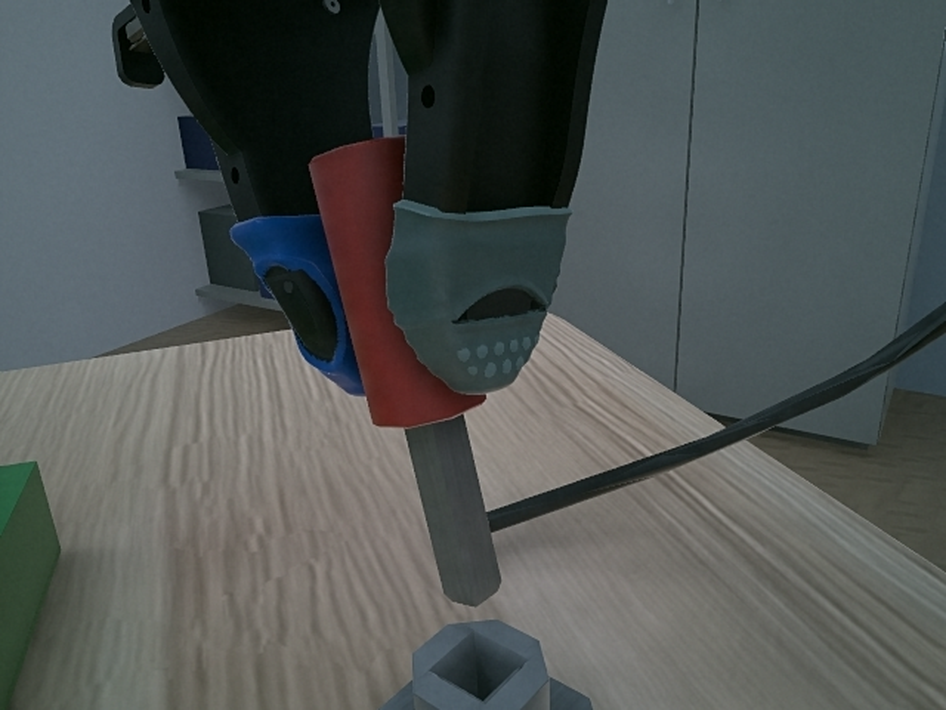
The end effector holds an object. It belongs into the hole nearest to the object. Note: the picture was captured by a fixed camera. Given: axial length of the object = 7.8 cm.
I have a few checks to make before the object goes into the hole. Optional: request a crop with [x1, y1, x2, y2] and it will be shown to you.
[300, 340, 670, 710]
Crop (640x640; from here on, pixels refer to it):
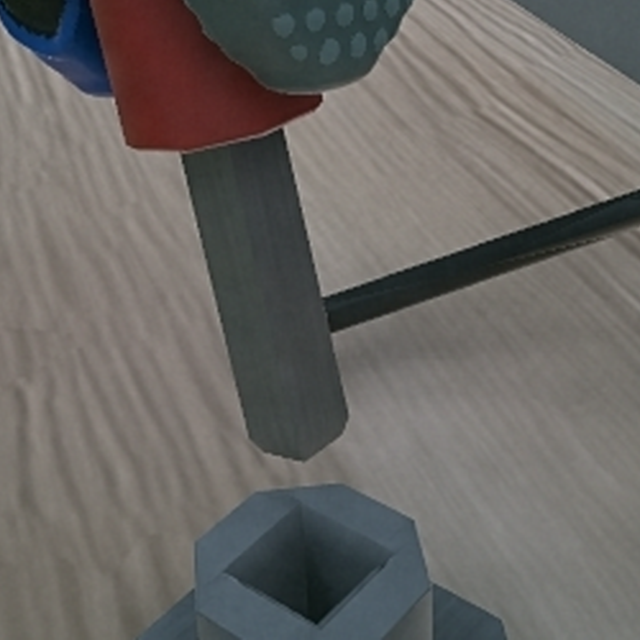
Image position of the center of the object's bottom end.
[303, 445]
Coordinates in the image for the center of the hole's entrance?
[309, 562]
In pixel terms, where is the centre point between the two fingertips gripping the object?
[216, 80]
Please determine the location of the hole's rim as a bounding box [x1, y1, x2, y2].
[228, 506, 390, 625]
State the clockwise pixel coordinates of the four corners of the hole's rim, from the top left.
[228, 571], [301, 506], [390, 554], [318, 625]
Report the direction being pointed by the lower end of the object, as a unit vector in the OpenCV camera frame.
[0.22, 0.96, 0.15]
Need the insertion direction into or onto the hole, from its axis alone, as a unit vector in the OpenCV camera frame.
[0.04, 0.93, 0.36]
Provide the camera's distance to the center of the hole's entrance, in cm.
15.3 cm
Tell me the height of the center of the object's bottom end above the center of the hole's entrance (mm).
14.8
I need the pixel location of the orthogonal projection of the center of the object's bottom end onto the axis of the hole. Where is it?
[304, 446]
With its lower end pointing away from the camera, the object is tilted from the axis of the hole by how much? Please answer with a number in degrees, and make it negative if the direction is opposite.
-13
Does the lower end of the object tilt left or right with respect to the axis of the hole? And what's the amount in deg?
10° right
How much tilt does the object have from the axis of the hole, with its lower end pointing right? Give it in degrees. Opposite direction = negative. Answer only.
10
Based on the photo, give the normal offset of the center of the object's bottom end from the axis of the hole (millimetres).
0.3
